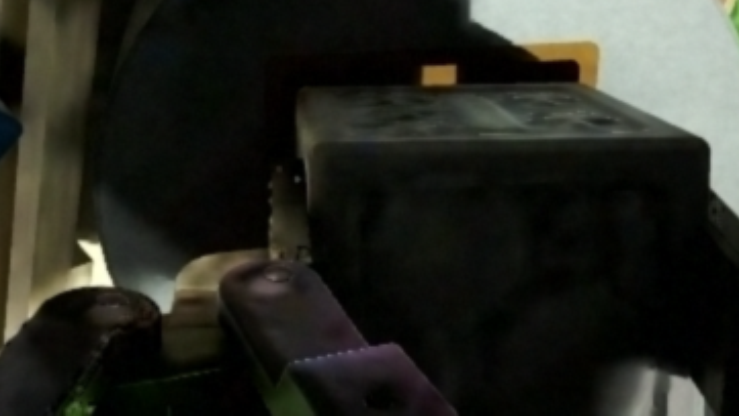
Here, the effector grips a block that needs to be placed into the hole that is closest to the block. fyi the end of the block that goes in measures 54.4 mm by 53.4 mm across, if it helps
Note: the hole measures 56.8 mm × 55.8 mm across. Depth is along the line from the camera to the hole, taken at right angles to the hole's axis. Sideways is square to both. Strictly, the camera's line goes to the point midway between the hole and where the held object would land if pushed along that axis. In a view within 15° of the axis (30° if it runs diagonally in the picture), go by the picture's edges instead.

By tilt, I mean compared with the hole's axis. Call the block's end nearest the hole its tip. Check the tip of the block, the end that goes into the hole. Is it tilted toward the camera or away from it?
Away from it
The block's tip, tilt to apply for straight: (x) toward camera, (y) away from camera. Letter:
x
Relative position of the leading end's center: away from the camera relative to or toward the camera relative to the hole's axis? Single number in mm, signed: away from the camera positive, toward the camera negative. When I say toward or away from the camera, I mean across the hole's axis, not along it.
-0.5
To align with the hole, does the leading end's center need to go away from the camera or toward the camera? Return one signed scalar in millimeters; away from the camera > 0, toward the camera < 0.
0.5
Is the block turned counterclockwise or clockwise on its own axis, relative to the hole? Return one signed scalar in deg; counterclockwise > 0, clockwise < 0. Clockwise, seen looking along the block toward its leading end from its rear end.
-1
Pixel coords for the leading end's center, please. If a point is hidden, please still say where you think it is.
x=441, y=228
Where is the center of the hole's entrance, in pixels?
x=428, y=200
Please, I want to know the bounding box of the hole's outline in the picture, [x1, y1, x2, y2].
[281, 59, 580, 327]
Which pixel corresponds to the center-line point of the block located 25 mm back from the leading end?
x=467, y=272
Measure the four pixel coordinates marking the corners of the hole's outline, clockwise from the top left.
x=281, y=72, x=580, y=59, x=560, y=314, x=290, y=327
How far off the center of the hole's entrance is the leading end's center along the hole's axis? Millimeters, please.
11.8 mm
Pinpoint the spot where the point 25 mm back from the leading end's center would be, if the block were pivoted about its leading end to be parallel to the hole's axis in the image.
x=470, y=309
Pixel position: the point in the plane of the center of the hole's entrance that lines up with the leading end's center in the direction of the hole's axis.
x=429, y=197
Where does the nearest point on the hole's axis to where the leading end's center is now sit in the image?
x=439, y=231
